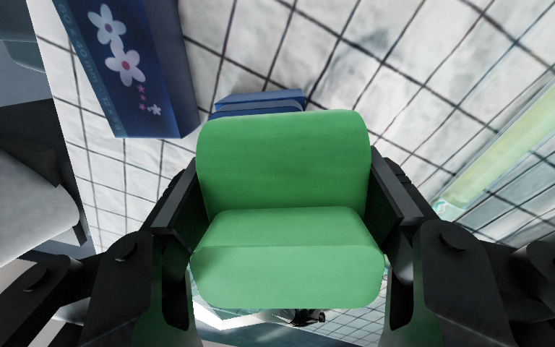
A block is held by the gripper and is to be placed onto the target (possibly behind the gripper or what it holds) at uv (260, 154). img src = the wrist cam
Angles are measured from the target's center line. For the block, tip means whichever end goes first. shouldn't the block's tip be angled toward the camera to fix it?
yes
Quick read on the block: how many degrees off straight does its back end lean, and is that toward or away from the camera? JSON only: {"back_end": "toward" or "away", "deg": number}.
{"back_end": "toward", "deg": 11}
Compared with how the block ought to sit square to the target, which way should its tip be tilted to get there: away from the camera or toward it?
Toward it
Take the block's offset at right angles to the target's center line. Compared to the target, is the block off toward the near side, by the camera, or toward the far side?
Toward the near side, 3.3 mm.
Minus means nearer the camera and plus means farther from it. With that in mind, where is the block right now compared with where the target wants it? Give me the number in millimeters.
-3.3 mm
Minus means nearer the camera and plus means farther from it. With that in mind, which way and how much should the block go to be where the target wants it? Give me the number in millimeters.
+3.3 mm
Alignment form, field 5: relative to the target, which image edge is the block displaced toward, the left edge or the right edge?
Right edge
